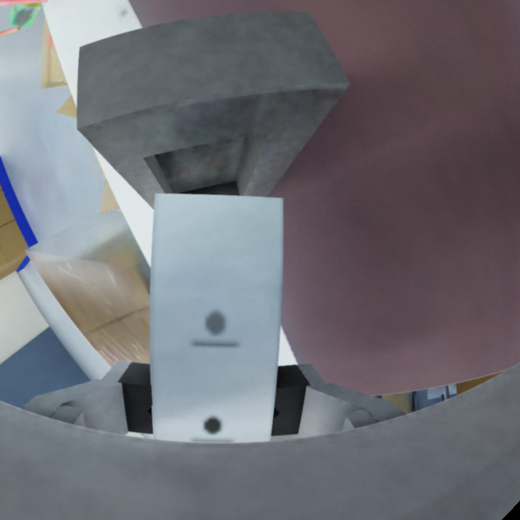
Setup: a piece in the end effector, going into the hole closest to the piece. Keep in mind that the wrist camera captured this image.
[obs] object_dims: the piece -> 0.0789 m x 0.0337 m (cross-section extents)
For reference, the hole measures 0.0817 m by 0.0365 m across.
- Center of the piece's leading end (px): x=217, y=220
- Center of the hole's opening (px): x=208, y=185
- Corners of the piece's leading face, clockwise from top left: x=155, y=193, x=283, y=198, x=246, y=233, x=184, y=231
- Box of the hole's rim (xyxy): [143, 132, 270, 214]
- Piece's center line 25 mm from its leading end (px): x=215, y=283
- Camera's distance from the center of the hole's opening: 11.6 cm
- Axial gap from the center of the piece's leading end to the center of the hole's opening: 15 mm
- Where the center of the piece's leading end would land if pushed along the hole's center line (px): x=208, y=184
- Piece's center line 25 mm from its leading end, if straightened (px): x=230, y=281
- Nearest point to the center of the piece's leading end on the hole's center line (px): x=216, y=221

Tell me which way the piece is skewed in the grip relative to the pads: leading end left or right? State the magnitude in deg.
1° right

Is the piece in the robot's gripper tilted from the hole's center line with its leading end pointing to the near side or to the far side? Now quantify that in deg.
0°

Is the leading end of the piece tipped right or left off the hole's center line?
Right

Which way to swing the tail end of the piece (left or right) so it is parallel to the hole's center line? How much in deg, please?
14° right
